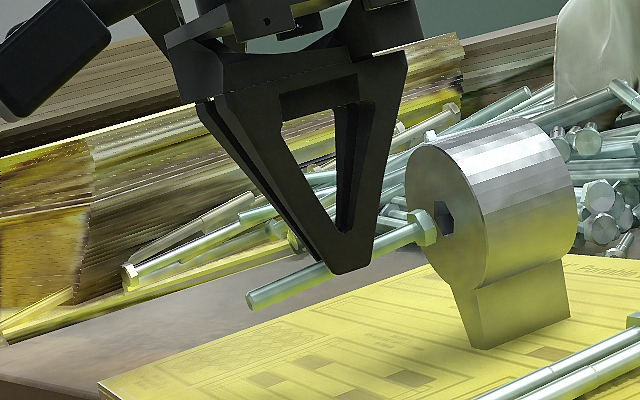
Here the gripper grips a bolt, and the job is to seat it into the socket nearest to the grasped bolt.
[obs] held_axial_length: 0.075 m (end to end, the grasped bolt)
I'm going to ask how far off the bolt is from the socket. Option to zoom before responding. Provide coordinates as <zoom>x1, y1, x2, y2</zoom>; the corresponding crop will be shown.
<zoom>280, 110, 490, 320</zoom>
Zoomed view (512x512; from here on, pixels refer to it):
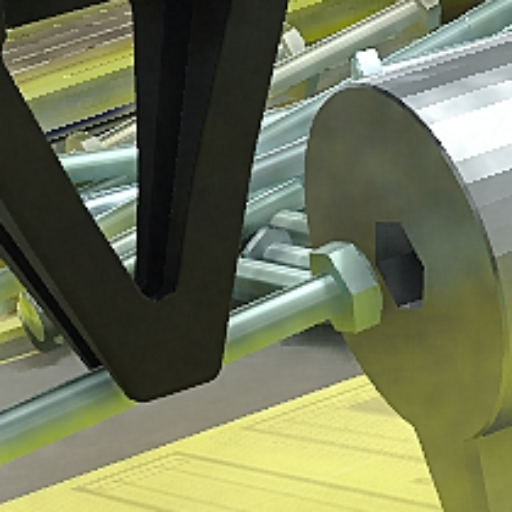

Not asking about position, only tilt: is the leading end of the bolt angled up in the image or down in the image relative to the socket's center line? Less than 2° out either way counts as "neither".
up

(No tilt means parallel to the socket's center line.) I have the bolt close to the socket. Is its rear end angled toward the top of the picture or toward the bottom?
Bottom

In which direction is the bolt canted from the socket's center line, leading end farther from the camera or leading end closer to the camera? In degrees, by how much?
closer, 3.8°

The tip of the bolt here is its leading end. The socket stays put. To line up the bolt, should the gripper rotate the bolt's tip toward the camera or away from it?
Rotate the tip 3.8° away from the camera.

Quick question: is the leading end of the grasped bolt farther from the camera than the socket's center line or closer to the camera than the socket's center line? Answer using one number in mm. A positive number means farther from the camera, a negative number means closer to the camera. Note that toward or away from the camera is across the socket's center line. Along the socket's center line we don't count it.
1

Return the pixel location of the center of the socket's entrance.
[399, 265]

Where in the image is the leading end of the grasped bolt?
[361, 279]

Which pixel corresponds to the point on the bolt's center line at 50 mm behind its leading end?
[76, 404]

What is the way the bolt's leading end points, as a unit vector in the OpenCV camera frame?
[0.88, -0.37, 0.30]

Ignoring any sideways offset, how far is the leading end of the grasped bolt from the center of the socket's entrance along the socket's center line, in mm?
7 mm

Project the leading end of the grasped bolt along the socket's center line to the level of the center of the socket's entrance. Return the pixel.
[397, 267]

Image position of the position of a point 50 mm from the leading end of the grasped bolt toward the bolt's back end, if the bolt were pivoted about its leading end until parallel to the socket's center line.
[73, 378]
